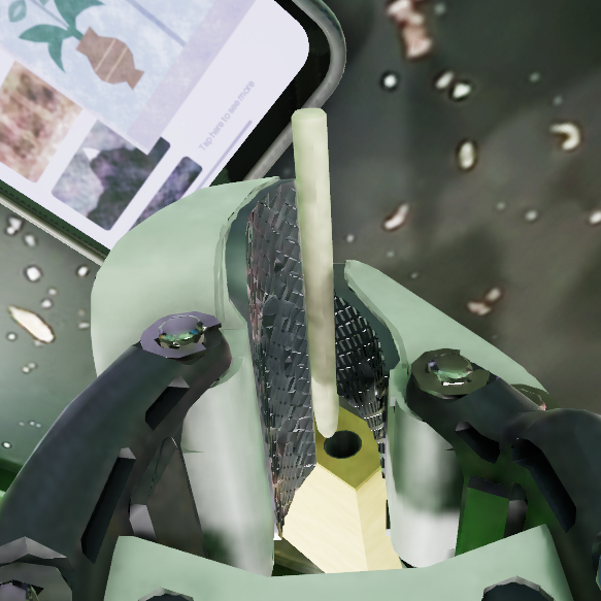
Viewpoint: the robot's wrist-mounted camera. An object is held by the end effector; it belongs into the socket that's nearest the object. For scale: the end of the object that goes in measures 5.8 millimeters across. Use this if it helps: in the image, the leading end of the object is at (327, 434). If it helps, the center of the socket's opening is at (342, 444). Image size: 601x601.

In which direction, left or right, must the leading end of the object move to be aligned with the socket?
Right
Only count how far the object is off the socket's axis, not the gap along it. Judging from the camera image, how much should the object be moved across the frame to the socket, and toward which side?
2.9 mm toward the right
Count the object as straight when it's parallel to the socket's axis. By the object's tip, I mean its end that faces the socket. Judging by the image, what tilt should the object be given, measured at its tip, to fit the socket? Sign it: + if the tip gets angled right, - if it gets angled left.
4.8°
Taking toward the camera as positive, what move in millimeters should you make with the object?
1.8 mm
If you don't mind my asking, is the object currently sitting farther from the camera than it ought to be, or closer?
farther
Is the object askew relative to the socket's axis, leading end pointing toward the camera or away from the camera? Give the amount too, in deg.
Toward, 2.3°
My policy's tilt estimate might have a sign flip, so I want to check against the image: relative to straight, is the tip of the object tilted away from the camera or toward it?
The tip is tilted toward the camera.
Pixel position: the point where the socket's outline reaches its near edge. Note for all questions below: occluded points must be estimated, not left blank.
(345, 457)
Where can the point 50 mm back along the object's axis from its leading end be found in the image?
(315, 232)
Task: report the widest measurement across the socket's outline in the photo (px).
36 px
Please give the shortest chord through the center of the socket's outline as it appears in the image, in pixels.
26 px
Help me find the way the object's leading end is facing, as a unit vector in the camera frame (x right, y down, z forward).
[0.06, 0.86, 0.51]
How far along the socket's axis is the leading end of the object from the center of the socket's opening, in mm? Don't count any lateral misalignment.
1.9 mm
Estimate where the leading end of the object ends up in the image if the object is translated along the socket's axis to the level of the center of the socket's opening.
(329, 440)
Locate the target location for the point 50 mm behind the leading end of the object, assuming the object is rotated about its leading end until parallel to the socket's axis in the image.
(293, 239)
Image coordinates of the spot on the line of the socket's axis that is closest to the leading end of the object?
(341, 438)
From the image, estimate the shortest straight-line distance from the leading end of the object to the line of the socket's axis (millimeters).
3.4 mm
